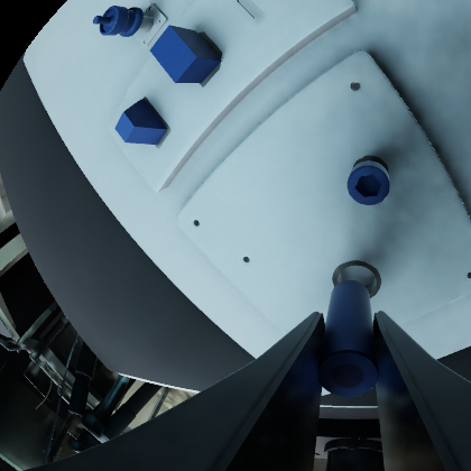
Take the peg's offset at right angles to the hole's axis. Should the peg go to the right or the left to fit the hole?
It should go to the right.

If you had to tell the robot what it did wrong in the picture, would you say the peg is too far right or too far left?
I'd say it's too far left.

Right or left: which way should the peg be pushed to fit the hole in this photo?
It should be pushed to the right.

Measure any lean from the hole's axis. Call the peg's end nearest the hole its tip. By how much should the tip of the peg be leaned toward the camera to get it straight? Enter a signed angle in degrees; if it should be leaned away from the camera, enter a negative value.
16°

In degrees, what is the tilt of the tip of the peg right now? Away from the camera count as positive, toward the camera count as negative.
+16°

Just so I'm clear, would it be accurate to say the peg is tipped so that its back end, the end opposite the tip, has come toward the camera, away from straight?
Yes

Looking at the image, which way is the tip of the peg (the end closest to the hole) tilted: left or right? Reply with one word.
left
